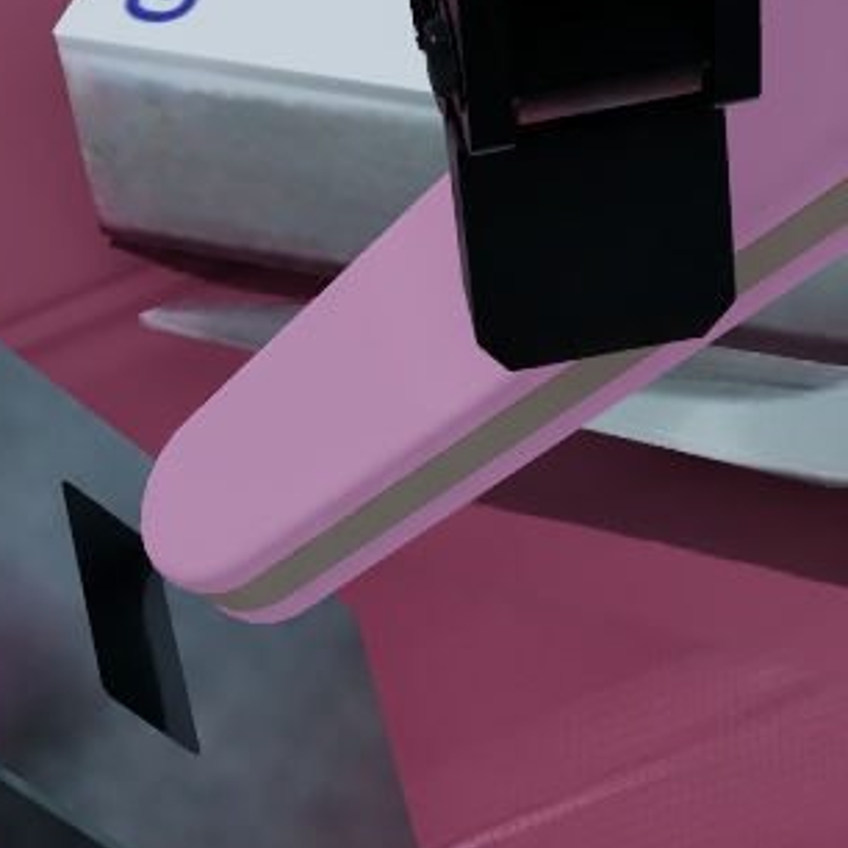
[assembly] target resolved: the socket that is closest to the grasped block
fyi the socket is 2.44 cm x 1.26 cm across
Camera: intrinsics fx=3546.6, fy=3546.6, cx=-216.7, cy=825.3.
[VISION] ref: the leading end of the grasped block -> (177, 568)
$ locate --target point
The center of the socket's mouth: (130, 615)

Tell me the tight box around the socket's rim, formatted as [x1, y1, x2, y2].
[59, 475, 202, 760]
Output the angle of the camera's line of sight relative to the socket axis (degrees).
67
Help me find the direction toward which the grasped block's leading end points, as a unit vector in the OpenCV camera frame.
[-0.67, 0.54, 0.51]
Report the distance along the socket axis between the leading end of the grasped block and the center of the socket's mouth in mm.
6 mm
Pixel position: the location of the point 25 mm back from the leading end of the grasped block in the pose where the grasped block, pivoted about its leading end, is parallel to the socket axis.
(426, 397)
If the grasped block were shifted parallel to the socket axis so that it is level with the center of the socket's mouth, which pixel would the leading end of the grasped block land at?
(121, 606)
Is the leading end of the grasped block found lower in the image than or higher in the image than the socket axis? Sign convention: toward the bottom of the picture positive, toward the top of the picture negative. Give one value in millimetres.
-1
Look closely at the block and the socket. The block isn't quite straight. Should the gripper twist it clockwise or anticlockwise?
clockwise
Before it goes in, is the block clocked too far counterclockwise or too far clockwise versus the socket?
counterclockwise
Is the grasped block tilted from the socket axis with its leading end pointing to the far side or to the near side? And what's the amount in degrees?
1° to the far side
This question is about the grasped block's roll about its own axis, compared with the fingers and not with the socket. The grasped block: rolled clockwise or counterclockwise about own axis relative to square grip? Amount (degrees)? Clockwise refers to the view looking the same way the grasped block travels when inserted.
17° counterclockwise
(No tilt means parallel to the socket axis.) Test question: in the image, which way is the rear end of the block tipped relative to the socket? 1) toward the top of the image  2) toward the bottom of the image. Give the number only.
1
